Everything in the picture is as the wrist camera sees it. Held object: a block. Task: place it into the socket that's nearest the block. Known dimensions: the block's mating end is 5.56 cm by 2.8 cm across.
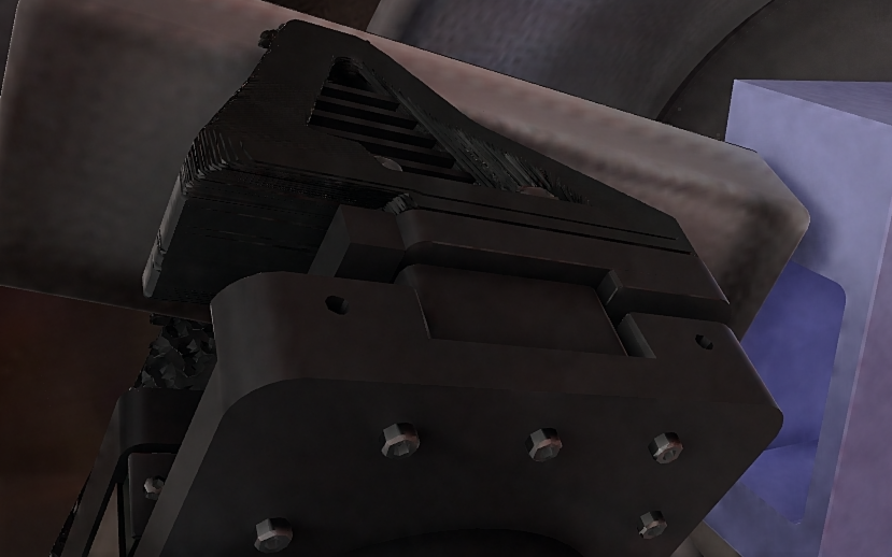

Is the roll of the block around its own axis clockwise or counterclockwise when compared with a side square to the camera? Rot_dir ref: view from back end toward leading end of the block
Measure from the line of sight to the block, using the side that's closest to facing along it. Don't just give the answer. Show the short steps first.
Across its leading end, its midline runs from [683, 375] to [790, 186]
Square to the camera, that would run from [707, 400] to [761, 171]
So it's rolled about 28° clockwise
Answer: clockwise

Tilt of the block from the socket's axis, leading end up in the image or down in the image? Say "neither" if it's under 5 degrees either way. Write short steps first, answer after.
Leading end at [734, 285]
50 mm back along its center line: [535, 237]
If it were straight, that would be at [541, 306]
The difference has a component of 69.8 px up in the image
At about 4.84 px/mm, that's 69.8 / 4.84 = 14.4 mm
Its back end leans asin(14.4 / 50) = 17° that way, so its leading end points down in the image
Answer: down

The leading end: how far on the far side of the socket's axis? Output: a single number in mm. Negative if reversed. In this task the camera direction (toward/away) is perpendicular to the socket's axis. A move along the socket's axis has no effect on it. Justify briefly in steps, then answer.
Leading end at [734, 285], socket at [775, 382]
Gap along the axis ≈ 12.9 mm
Pushed straight in, it lands at [777, 280]
Its miss has a component of 19.0 px towards the camera
Scale that way ≈ 2.84 px/mm
Offset = 19.0 / 2.84 = 6.7 mm
Answer: -6.7

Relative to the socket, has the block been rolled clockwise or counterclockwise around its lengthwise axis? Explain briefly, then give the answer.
Across its leading end, its midline runs from [683, 375] to [790, 186]
Matched to the socket, that would run from [694, 391] to [775, 174]
So it's rolled about 15° clockwise
Answer: clockwise

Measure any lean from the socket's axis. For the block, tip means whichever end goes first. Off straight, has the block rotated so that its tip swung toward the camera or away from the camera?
Toward the camera

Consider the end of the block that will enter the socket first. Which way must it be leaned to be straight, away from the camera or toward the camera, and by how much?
Away from the camera, 3°
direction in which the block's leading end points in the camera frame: [0.90, 0.23, 0.38]
